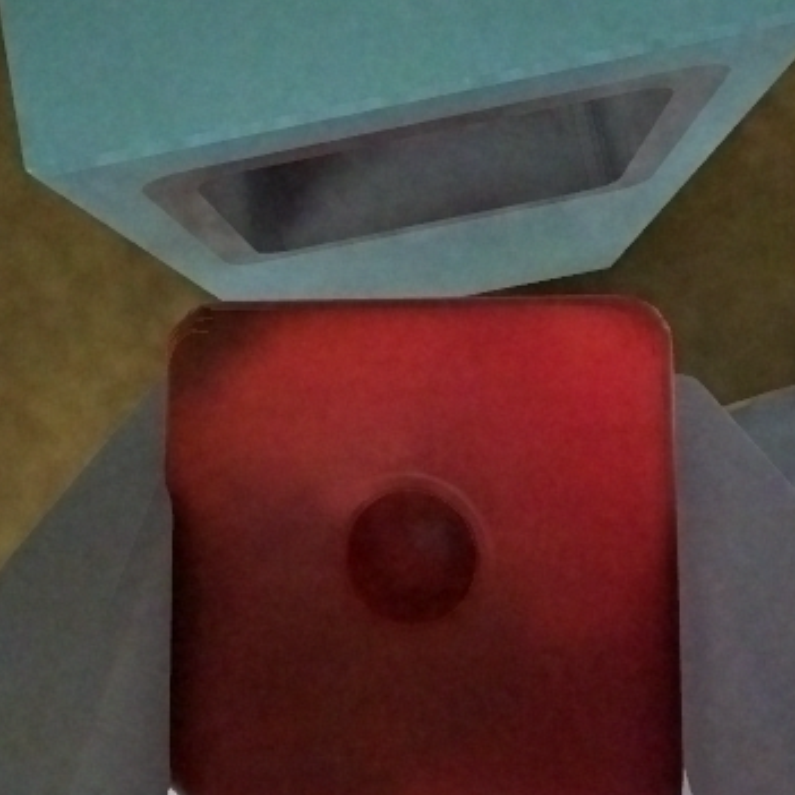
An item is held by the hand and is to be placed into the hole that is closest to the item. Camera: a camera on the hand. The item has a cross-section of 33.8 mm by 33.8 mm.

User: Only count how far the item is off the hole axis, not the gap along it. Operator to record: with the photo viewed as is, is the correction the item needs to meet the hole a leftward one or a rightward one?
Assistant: Rightward
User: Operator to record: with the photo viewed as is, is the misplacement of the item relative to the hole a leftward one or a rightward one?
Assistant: Leftward
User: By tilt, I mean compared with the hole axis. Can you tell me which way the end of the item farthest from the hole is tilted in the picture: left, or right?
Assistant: Left
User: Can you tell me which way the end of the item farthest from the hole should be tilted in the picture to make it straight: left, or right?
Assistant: Right
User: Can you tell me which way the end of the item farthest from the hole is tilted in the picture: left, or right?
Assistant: Left
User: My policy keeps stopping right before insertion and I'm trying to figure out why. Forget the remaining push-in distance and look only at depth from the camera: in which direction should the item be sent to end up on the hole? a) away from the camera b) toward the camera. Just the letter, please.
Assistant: a
